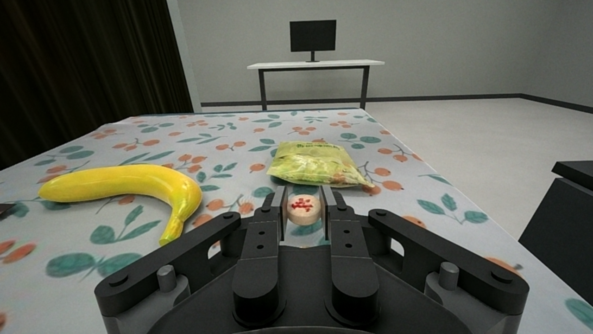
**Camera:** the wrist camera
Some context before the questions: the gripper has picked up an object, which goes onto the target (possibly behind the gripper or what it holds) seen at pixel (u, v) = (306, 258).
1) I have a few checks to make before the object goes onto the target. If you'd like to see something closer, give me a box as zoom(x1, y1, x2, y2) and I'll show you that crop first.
zoom(250, 170, 370, 290)
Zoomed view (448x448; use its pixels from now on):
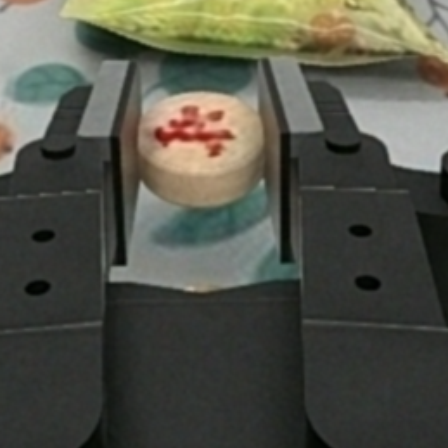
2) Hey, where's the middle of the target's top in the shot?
[208, 331]
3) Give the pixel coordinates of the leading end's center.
[201, 167]
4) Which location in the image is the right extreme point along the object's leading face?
[266, 165]
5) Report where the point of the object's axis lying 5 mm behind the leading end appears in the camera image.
[200, 146]
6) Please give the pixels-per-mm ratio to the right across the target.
5.2
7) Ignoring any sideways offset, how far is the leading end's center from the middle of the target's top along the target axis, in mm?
28 mm
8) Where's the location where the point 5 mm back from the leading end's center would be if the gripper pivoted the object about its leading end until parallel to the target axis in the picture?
[201, 146]
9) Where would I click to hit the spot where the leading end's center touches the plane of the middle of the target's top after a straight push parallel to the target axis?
[203, 272]
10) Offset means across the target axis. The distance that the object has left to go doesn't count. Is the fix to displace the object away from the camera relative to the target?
No
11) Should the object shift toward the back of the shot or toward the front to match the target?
Toward the front
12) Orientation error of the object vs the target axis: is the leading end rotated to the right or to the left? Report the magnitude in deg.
Right, 1°
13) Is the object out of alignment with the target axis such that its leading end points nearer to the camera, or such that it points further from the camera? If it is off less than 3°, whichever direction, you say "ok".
ok
